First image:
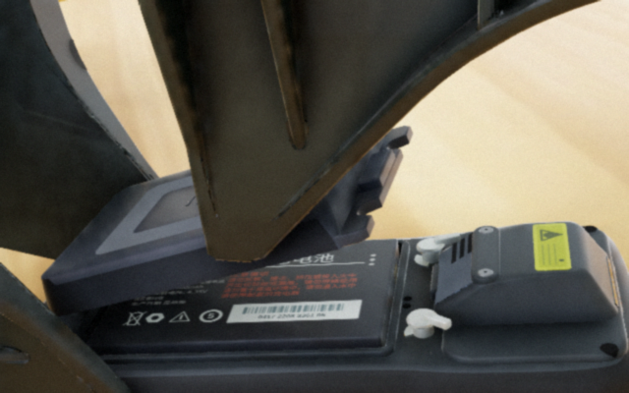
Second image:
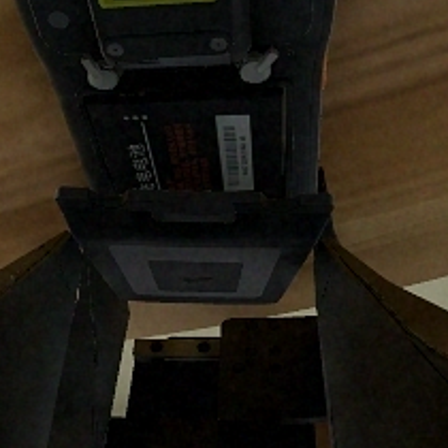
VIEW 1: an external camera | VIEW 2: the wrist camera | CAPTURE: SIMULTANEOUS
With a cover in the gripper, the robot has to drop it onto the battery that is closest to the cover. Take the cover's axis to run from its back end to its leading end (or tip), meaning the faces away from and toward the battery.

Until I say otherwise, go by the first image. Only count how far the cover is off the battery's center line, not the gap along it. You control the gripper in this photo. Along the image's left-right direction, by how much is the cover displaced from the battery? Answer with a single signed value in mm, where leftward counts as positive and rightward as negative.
+2 mm

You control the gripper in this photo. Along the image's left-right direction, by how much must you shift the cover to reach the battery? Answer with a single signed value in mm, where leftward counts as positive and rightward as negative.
-2 mm

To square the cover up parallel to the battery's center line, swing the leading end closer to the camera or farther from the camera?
Farther

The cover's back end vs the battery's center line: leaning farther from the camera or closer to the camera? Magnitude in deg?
5.2° farther

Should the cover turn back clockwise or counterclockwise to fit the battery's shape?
counterclockwise

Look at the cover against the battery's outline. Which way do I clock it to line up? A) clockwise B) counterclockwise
B
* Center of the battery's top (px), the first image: [248, 287]
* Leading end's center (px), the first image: [227, 225]
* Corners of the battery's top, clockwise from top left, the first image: [140, 249], [398, 234], [381, 334], [81, 346]
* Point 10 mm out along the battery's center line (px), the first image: [242, 253]
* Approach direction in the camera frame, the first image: [0.14, 0.90, 0.41]
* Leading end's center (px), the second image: [197, 247]
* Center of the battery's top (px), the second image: [197, 188]
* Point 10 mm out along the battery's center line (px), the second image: [195, 217]
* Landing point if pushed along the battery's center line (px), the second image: [199, 192]
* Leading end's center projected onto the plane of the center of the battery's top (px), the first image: [239, 288]
